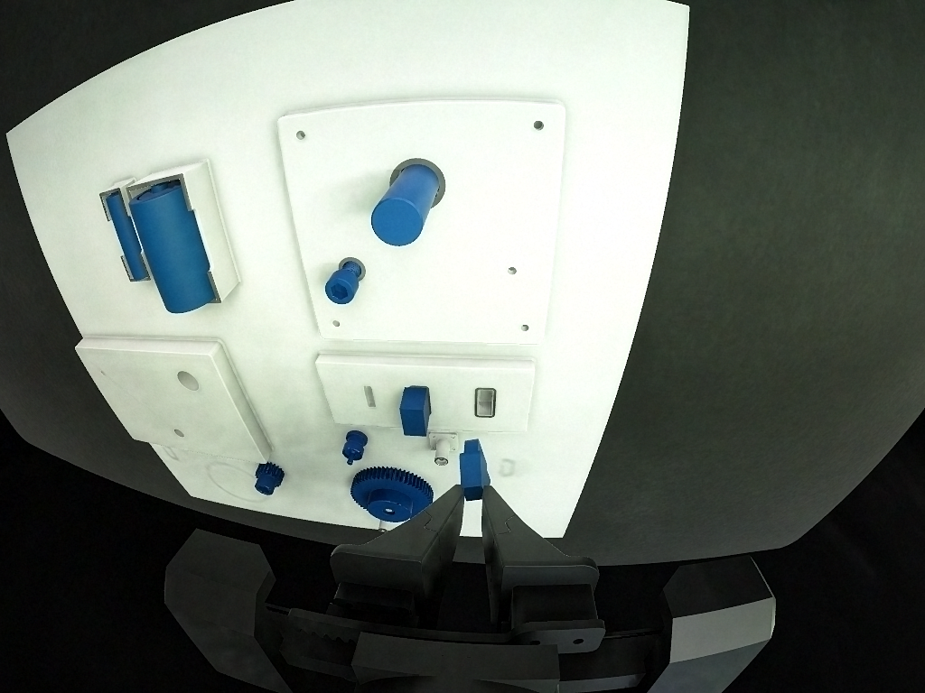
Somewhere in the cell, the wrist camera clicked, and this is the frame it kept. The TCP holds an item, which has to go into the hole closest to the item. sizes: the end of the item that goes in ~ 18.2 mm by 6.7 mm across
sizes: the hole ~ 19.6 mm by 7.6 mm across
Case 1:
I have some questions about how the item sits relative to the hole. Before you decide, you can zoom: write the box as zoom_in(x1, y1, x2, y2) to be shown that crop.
zoom_in(390, 350, 560, 520)
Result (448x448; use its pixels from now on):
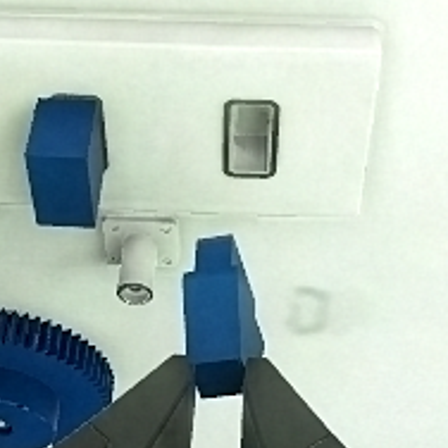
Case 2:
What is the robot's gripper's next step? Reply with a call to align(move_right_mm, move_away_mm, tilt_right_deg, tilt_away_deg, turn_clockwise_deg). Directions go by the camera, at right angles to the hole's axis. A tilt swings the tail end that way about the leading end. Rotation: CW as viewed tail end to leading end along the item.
align(3.6, -0.2, 0, 8, 15)
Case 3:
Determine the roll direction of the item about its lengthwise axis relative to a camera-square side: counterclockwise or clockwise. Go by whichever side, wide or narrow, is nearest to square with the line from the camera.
Counterclockwise
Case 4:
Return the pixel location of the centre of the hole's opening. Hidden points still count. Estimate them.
(250, 140)
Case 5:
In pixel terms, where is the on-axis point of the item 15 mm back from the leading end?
(223, 331)
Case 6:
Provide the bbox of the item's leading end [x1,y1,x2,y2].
[196, 233, 255, 306]
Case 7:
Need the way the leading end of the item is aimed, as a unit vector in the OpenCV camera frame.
[0.06, -0.51, 0.86]
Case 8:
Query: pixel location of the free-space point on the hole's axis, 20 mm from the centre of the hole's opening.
(248, 215)
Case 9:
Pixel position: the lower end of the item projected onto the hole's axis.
(246, 271)
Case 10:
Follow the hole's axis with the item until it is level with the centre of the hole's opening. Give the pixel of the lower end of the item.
(233, 140)
